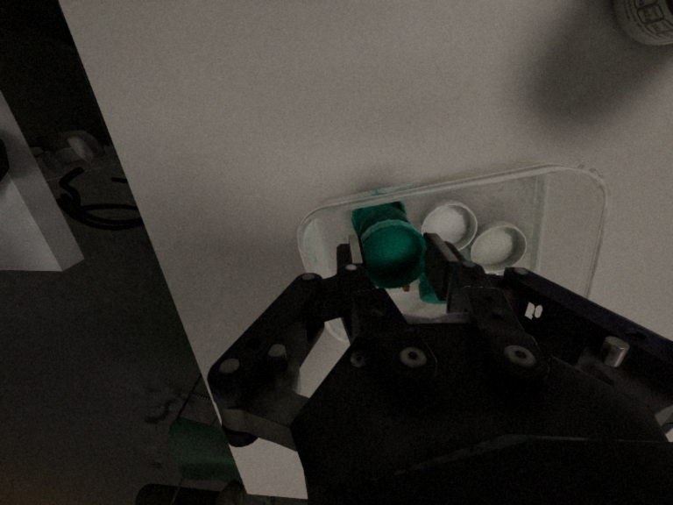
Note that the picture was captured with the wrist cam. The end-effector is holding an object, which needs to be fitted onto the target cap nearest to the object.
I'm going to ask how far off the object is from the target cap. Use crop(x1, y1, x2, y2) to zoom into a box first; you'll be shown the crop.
crop(300, 170, 440, 310)
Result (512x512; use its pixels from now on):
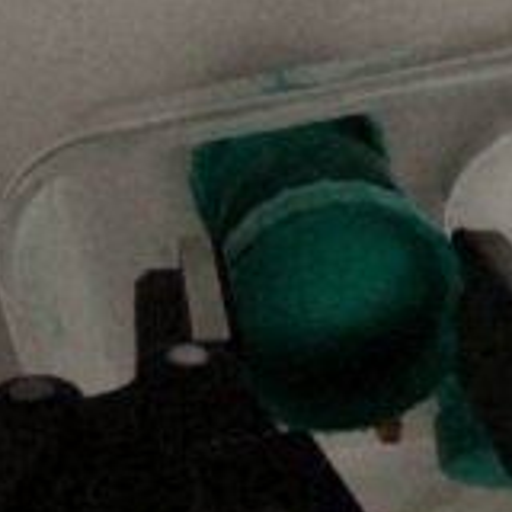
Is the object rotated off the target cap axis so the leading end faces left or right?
Left
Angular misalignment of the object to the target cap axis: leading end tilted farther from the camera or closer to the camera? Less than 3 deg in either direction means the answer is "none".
none
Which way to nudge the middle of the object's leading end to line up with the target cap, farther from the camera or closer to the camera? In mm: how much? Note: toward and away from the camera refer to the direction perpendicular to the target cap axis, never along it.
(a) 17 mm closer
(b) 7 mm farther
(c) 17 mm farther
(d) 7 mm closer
b
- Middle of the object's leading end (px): [328, 291]
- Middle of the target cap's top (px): [315, 243]
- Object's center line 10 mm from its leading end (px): [338, 319]
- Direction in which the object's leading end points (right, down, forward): [0.00, -0.45, 0.89]
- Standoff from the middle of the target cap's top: 34 mm
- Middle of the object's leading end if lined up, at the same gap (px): [329, 329]
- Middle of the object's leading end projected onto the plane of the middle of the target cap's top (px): [313, 208]
